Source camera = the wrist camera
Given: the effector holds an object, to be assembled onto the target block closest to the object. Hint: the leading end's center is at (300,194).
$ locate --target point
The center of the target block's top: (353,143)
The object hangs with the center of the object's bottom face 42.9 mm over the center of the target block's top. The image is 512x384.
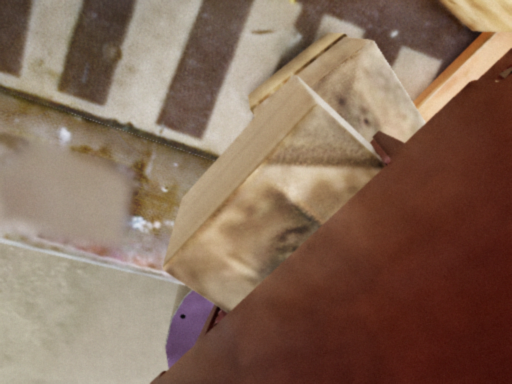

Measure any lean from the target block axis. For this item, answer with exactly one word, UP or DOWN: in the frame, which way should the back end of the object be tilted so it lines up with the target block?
UP
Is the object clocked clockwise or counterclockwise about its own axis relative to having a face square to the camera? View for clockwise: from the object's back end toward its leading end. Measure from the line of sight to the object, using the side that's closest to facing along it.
Counterclockwise
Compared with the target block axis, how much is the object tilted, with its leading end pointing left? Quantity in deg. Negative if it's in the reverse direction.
-0.1
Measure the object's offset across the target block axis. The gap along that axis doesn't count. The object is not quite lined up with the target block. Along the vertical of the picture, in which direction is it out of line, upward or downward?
Downward
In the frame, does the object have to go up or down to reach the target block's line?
It has to go up in the frame.
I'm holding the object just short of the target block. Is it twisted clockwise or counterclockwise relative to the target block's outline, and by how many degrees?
Counterclockwise, 10.5 degrees.
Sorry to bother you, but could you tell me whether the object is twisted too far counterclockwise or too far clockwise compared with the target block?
Counterclockwise
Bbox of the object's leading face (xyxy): [180, 72, 418, 290]
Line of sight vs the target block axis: 21.6°
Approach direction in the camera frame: [-0.04, -0.37, 0.93]
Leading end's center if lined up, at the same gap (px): (375,166)
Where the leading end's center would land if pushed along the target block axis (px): (290,167)
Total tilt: 2.5°
